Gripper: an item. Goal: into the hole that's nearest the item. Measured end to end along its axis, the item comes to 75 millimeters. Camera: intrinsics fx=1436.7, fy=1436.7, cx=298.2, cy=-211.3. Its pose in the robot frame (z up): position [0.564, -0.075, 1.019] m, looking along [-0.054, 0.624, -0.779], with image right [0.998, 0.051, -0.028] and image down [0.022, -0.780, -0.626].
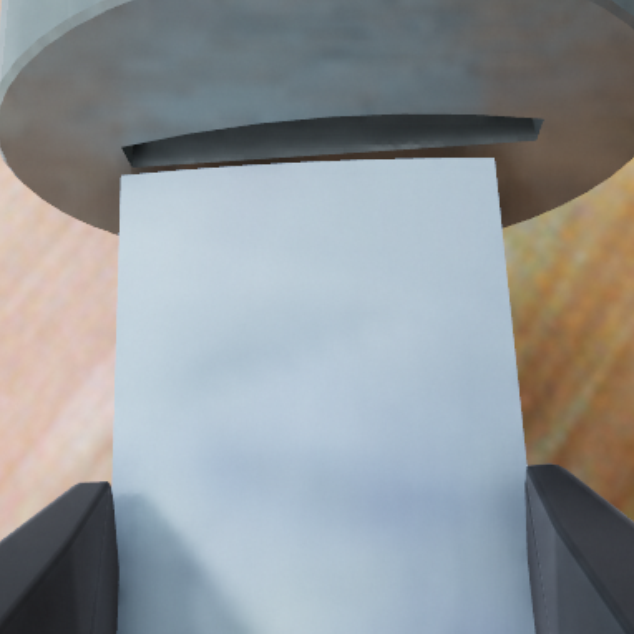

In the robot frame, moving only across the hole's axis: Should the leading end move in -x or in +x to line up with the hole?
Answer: +x
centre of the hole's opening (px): (332, 135)

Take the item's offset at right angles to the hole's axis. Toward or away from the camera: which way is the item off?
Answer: Away from the camera
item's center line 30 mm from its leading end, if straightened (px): (326, 524)

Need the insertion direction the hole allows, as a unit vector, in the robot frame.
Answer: [-0.10, 1.00, 0.00]
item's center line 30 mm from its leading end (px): (321, 533)
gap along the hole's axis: 1.5 mm

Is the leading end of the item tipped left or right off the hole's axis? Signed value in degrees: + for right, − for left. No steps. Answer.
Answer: 1.0

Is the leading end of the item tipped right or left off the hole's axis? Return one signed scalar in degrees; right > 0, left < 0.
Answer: 1.0
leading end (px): (307, 167)
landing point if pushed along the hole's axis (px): (306, 152)

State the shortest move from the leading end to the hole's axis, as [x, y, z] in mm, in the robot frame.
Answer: [2.5, 0.2, 3.2]

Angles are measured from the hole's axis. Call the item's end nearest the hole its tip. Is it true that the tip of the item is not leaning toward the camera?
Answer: No

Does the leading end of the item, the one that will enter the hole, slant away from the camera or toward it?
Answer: toward
